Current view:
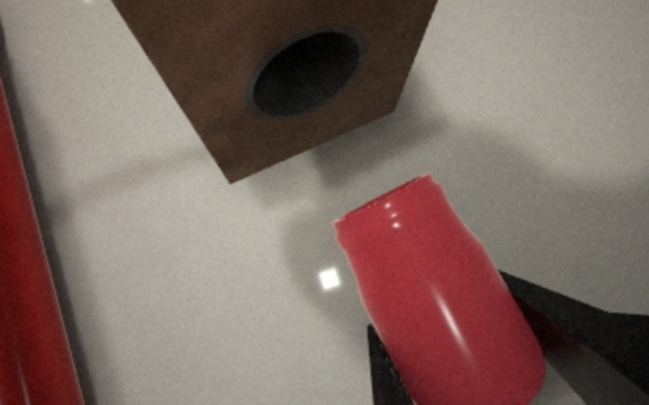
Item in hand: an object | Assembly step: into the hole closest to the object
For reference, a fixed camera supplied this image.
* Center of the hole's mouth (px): (308, 78)
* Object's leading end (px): (379, 198)
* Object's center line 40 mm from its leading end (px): (476, 375)
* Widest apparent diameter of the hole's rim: 119 px
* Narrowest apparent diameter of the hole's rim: 66 px
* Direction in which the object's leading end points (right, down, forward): [-0.46, -0.87, 0.15]
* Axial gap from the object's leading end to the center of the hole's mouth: 34.2 mm
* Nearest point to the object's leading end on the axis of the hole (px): (377, 197)
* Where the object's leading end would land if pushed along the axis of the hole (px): (310, 81)

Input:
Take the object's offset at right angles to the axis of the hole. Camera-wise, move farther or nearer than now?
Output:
Nearer

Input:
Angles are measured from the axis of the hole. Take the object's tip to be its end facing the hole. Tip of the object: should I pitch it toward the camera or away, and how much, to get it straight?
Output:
Away, 13°

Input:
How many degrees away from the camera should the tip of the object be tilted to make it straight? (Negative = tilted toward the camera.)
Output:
13°
